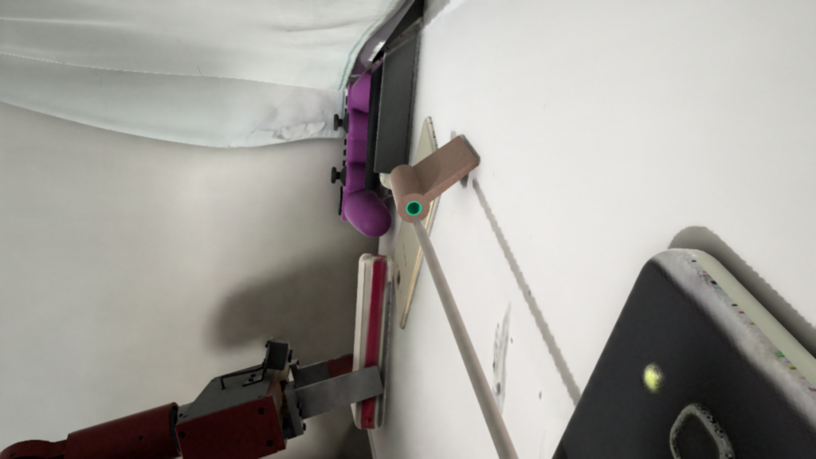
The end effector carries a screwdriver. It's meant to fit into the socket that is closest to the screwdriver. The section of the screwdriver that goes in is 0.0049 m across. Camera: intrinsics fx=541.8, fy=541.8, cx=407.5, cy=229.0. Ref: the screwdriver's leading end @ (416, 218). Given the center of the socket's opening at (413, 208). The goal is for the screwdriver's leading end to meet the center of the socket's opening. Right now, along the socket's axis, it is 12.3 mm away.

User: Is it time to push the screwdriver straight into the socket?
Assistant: Not yet. Swing the screwdriver's rear end 4 degrees towards the camera, pivoting on its leading end. Move the screwdriver 0.06 cm away from the camera. Then slide it straight in.
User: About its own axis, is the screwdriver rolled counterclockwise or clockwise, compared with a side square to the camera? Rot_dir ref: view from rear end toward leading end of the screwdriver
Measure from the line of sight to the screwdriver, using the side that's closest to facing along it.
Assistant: Counterclockwise
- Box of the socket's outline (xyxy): [407, 202, 420, 214]
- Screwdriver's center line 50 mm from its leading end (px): (441, 283)
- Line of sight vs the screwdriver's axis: 32 degrees
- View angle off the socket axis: 26 degrees
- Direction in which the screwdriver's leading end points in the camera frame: [-0.18, -0.51, 0.84]
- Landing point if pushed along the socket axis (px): (412, 207)
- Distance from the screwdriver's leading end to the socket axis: 0.07 cm
